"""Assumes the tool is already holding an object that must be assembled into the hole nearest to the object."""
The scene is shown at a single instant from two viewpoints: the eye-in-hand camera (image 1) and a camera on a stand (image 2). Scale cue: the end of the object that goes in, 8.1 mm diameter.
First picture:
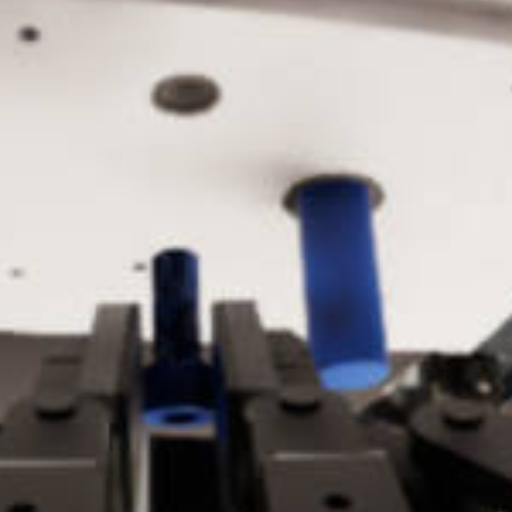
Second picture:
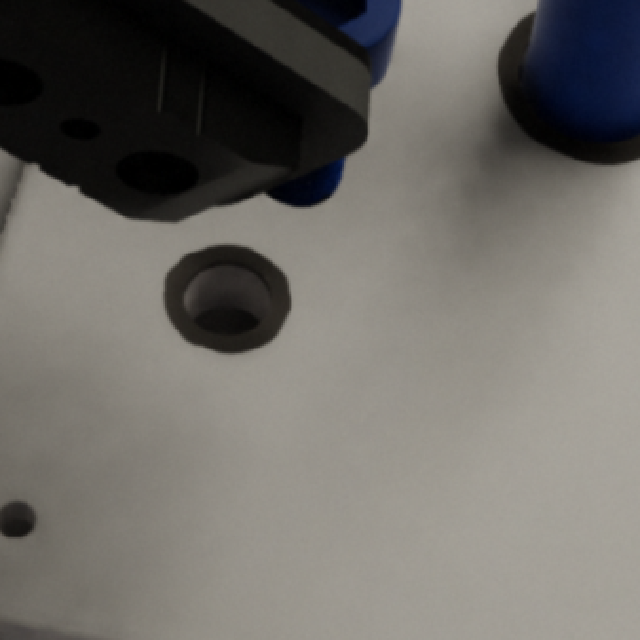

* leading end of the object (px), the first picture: [174, 257]
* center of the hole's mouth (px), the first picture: [186, 95]
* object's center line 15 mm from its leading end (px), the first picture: [177, 340]
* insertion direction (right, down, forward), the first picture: [0.00, -0.88, 0.48]
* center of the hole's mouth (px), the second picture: [227, 297]
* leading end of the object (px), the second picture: [297, 173]
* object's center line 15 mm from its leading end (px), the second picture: [311, 82]
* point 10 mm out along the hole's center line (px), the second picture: [229, 249]
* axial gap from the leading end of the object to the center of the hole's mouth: 29.5 mm
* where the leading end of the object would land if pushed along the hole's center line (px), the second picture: [286, 323]
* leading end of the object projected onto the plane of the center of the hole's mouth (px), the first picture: [173, 115]
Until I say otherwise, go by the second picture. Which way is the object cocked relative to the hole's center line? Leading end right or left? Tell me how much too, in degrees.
3° left
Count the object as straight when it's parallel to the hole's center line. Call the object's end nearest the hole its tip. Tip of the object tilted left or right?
Left
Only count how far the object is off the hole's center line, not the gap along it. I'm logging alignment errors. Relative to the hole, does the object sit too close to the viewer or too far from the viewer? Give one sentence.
It sits too close to the viewer.
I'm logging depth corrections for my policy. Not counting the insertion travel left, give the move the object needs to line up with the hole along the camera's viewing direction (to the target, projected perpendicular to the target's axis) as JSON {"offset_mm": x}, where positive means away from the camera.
{"offset_mm": 2.7}
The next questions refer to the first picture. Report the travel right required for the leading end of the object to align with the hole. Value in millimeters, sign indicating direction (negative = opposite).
2.5
